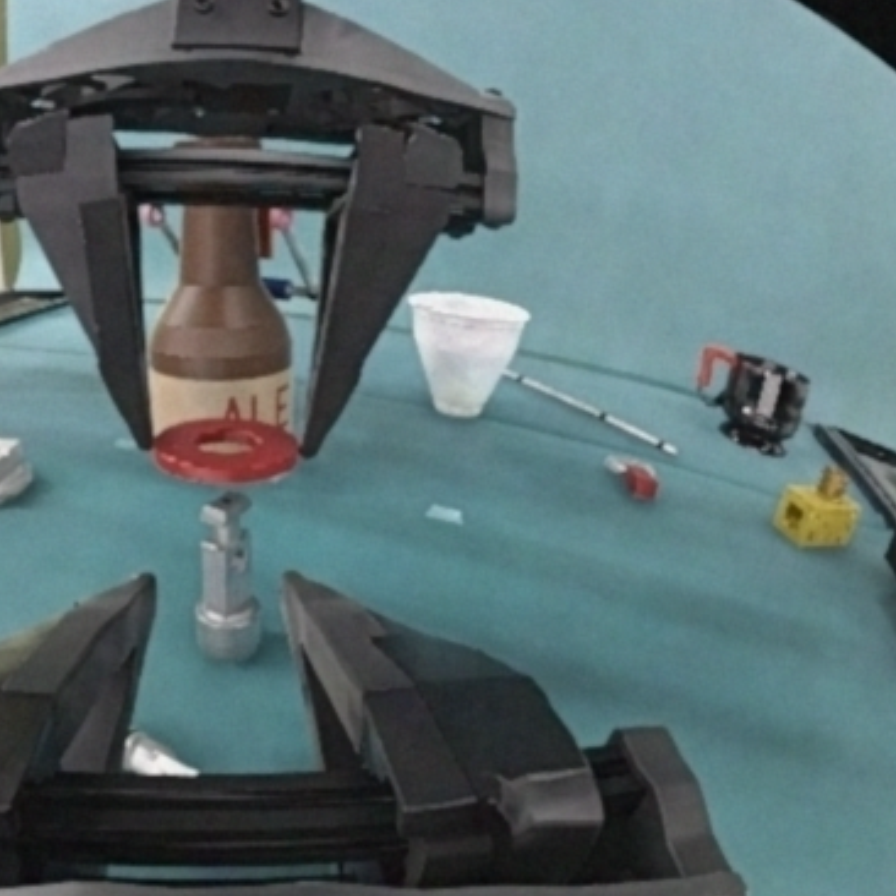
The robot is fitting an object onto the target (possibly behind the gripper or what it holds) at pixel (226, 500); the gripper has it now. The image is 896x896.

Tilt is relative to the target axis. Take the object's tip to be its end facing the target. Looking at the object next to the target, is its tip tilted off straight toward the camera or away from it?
Its tip is tilted off toward the camera.
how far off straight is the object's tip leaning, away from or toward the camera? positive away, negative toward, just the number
-2°
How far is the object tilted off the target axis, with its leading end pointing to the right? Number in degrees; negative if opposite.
-2
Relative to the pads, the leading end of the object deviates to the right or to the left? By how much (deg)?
Can't tell exactly from this view: probably between 13° left and 22° right. A closer look or another angle would help.
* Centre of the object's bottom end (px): (226, 455)
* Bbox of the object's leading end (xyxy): [153, 431, 298, 484]
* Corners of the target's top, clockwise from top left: (202, 506), (228, 489), (249, 495), (223, 513)
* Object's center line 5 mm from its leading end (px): (226, 439)
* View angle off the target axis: 62°
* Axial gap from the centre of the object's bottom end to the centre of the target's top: 12 mm
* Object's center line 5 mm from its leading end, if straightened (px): (225, 439)
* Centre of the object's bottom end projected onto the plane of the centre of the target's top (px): (226, 491)
